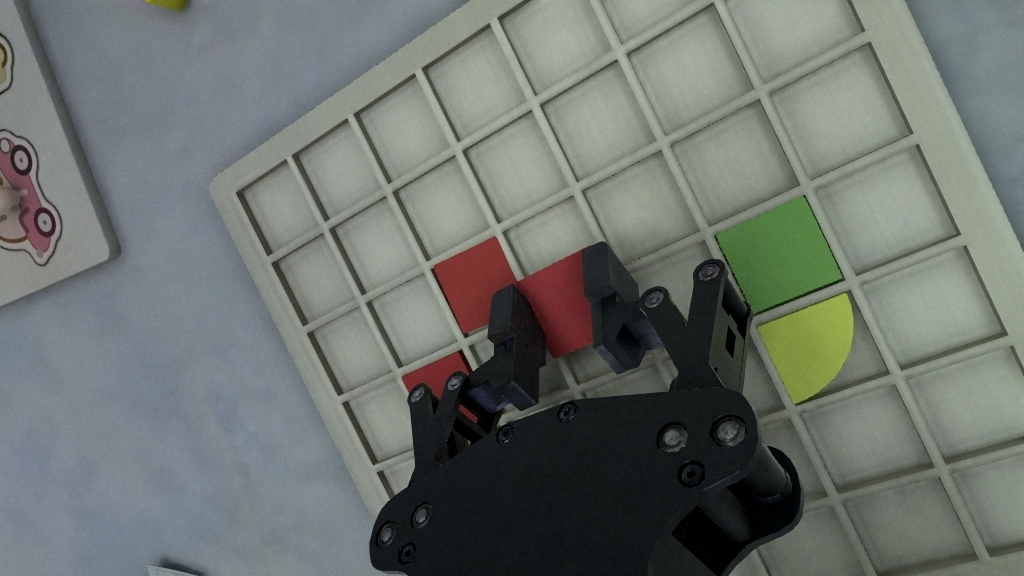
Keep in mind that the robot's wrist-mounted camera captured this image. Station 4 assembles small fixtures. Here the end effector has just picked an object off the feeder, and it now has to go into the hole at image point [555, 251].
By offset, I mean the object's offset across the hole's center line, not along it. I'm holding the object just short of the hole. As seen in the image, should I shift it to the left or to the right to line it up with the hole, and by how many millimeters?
To the left, 9 mm
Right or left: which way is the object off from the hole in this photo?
It's off to the right.
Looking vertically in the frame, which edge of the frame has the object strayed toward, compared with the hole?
The bottom edge
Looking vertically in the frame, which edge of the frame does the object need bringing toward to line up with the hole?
The top edge
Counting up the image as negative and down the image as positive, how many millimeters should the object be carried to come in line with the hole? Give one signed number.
-13 mm
